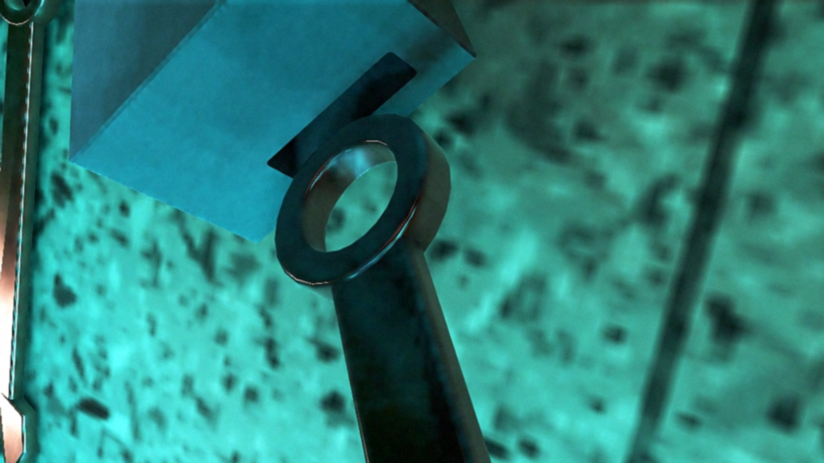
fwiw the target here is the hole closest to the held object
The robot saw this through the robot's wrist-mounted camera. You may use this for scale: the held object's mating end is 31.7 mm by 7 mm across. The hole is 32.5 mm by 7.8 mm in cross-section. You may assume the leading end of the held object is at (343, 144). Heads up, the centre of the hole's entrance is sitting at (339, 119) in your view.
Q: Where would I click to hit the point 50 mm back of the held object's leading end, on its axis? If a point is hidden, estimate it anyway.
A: (404, 378)
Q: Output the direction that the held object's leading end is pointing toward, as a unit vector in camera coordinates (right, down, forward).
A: [-0.22, -0.70, 0.68]
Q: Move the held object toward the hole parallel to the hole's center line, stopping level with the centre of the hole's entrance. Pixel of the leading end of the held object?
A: (337, 119)
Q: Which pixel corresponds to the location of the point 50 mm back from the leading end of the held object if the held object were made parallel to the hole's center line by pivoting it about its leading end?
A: (412, 394)
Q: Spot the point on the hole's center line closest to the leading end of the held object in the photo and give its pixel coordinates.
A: (346, 144)
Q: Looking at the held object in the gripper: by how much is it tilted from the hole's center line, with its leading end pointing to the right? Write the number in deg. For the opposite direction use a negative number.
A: 1
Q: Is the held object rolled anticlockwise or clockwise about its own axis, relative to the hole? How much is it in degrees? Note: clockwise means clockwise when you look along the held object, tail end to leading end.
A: clockwise, 5 degrees
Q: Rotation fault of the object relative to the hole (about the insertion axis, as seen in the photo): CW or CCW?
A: CW
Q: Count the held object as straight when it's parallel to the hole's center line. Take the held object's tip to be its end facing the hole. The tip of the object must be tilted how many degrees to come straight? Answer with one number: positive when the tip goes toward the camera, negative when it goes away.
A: +5°
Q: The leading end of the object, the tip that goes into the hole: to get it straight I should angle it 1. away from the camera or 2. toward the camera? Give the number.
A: 2
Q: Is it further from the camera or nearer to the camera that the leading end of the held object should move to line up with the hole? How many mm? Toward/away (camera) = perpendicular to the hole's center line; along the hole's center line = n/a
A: 0 mm
